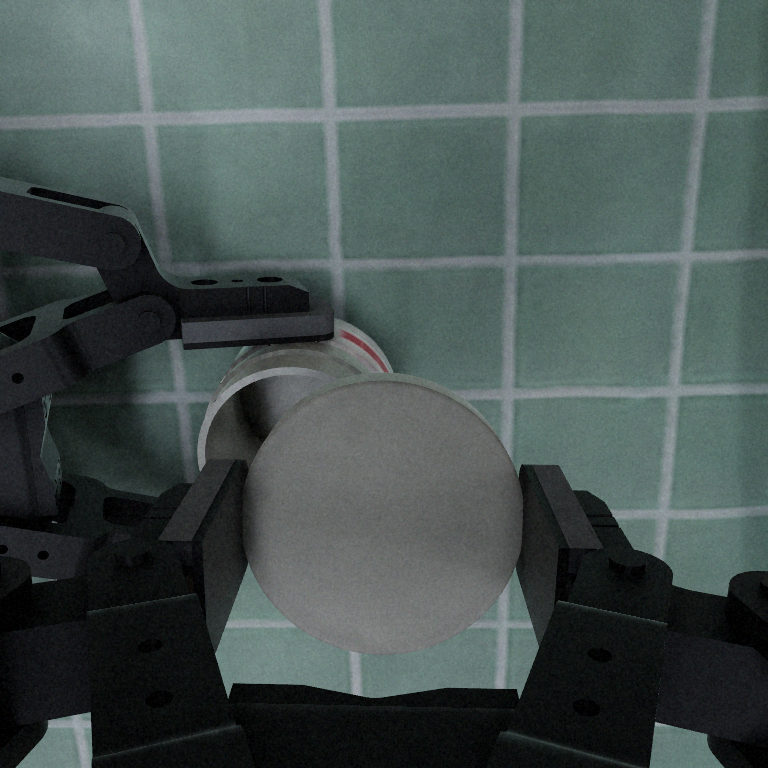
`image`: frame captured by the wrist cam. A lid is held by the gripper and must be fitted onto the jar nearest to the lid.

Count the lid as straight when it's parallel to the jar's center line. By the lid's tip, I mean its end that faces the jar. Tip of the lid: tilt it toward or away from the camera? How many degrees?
Toward, 11°
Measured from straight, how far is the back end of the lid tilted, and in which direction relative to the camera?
11°, toward the camera
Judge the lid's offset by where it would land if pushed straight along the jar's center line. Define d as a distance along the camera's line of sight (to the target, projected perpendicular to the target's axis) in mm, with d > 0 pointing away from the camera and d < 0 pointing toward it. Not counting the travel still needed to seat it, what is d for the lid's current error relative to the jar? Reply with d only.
-7.9
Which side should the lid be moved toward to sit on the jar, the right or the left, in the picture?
left
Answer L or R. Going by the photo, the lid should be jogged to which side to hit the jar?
L
